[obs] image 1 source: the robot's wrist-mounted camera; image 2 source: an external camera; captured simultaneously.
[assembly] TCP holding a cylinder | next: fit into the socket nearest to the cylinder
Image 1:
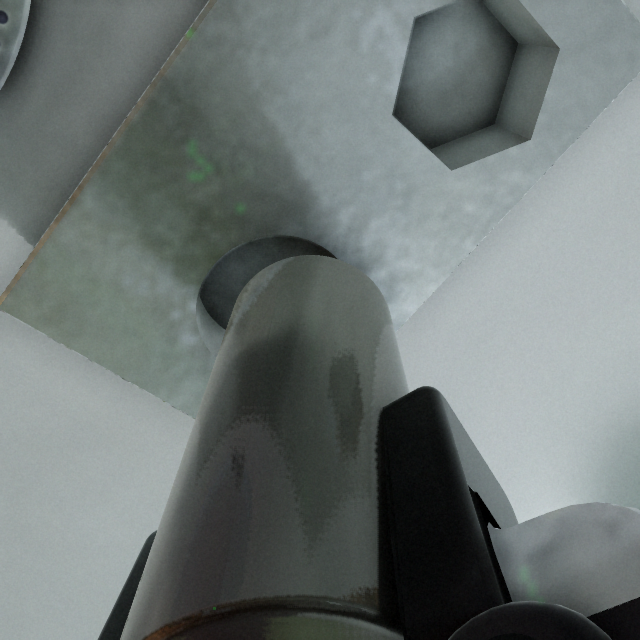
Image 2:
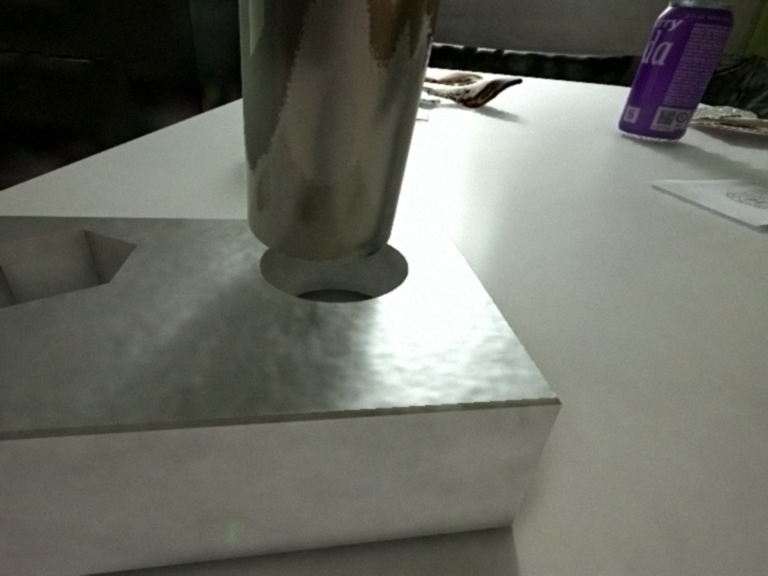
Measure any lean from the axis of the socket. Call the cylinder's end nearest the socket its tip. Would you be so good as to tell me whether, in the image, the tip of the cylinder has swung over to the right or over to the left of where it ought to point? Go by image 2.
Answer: It has swung 4° over to the left.

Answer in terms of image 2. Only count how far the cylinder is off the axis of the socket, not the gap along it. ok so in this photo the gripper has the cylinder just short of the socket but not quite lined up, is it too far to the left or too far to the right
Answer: too far to the left

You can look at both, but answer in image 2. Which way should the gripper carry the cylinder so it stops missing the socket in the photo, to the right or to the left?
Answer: It should carry it to the right.

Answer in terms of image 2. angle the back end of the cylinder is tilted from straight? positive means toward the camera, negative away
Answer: +9°

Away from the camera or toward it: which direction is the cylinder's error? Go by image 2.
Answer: Away from the camera.

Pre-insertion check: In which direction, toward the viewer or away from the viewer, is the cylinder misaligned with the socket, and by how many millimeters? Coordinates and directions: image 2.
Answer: Away from the viewer, 5.1 mm
